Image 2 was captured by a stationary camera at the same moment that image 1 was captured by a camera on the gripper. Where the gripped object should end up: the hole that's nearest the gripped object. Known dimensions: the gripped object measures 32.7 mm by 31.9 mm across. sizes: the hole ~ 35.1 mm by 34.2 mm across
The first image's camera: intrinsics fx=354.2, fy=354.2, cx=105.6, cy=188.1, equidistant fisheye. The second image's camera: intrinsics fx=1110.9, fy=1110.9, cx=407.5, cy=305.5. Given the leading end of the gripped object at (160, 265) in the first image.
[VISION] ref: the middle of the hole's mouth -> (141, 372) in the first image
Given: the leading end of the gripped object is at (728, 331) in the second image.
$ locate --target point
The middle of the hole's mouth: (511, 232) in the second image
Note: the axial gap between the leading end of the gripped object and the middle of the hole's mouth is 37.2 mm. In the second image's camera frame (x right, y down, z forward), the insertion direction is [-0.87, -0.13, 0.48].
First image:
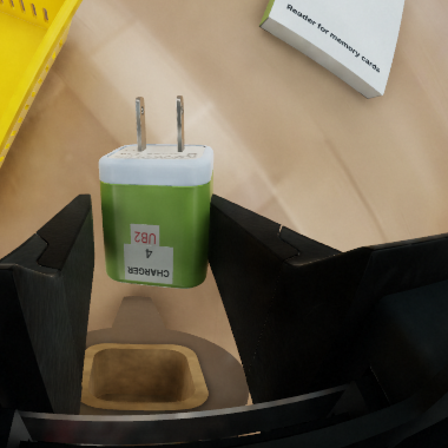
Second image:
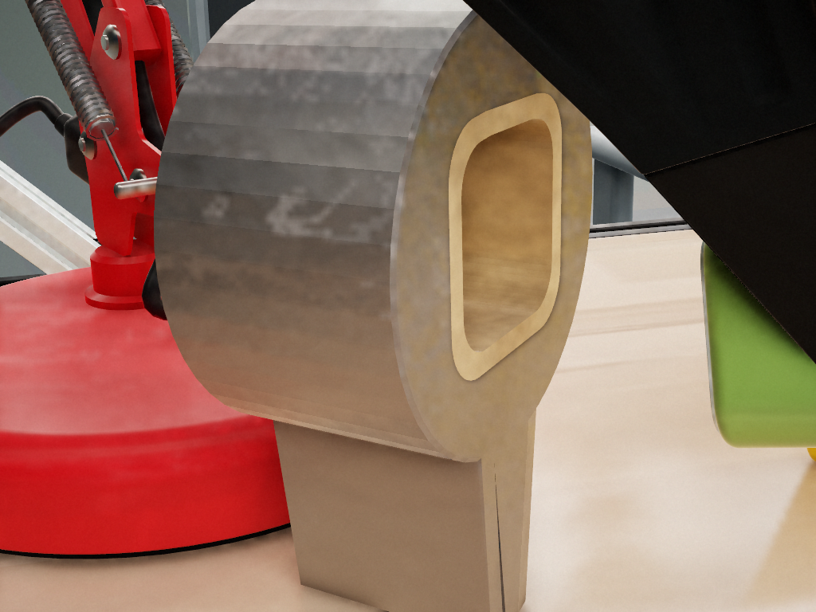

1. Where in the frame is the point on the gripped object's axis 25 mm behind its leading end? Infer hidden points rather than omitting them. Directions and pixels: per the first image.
(160, 195)
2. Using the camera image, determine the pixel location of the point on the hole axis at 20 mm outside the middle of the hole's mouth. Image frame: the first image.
(144, 323)
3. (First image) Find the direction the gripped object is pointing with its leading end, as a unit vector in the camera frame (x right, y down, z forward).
[0.06, 0.96, 0.26]
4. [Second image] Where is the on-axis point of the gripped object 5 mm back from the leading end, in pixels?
(763, 329)
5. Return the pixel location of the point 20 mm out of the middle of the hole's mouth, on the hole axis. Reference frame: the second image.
(628, 245)
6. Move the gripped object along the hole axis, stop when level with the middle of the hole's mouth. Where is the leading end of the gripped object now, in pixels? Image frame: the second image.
(498, 299)
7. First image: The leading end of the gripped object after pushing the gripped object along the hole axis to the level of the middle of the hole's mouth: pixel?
(154, 358)
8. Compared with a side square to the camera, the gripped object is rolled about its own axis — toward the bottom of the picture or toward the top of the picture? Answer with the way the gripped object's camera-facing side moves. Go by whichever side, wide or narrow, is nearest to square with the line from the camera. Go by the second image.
down
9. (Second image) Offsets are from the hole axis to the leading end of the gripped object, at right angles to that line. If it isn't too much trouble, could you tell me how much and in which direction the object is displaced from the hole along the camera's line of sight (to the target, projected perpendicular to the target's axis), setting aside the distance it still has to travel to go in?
2 mm toward the camera
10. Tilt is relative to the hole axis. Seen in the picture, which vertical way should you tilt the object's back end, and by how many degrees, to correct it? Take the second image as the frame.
Down, 12°
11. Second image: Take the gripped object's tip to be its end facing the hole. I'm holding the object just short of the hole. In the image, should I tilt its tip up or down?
Up
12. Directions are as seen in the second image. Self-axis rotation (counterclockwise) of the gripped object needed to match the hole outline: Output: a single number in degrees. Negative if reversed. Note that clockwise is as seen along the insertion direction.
+16
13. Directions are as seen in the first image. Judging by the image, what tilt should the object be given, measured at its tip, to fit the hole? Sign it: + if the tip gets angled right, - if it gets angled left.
-3°
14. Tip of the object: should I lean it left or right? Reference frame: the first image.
Left.
